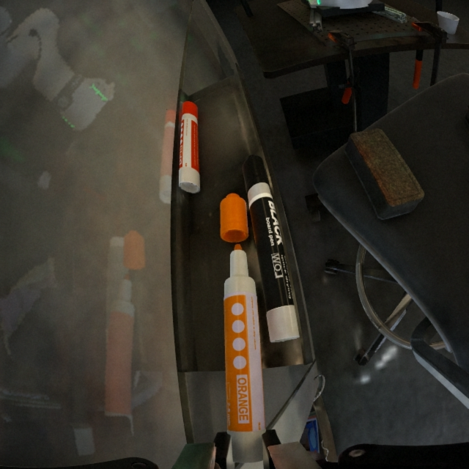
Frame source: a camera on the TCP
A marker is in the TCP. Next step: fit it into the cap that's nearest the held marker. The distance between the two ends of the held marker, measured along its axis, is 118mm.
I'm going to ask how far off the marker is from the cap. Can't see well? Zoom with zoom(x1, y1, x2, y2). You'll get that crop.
zoom(190, 200, 290, 300)
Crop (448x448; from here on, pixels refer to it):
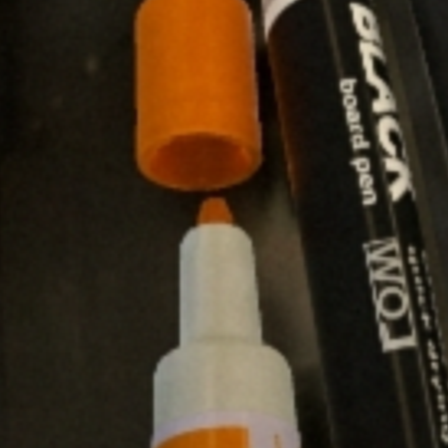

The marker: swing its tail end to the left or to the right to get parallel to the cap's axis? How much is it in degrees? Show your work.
Leading end at [214, 201]
30 mm back along its center line: [220, 405]
If it were straight, that would be at [220, 420]
The difference has a component of 0.2 px to the left
At about 8.23 px/mm, that's 0.2 / 8.23 = 0.0 mm
Its tail end leans asin(0.0 / 30) = 0° that way
Answer: 0°

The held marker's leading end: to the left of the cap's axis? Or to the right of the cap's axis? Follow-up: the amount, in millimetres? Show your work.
Leading end at [214, 201], cap at [199, 162]
Gap along the axis ≈ 8.4 mm
Pushed straight in, it lands at [212, 145]
Its miss has a component of 13.6 px to the right
Scale that way ≈ 7.13 px/mm
Offset = 13.6 / 7.13 = 1.9 mm
Answer: right, 1.9 mm

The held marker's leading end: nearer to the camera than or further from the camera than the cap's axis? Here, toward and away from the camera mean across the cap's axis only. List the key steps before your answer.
Leading end at [214, 201], cap at [199, 162]
Gap along the axis ≈ 8.4 mm
Pushed straight in, it lands at [212, 145]
Its miss has a component of 16.8 px nearer to the camera
Scale that way ≈ 3.38 px/mm
Offset = 16.8 / 3.38 = 5.0 mm
Answer: nearer

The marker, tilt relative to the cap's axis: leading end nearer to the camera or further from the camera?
further

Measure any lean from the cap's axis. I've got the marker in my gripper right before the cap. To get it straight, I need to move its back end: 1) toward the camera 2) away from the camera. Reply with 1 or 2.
2
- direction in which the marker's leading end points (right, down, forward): [-0.02, -0.78, 0.62]
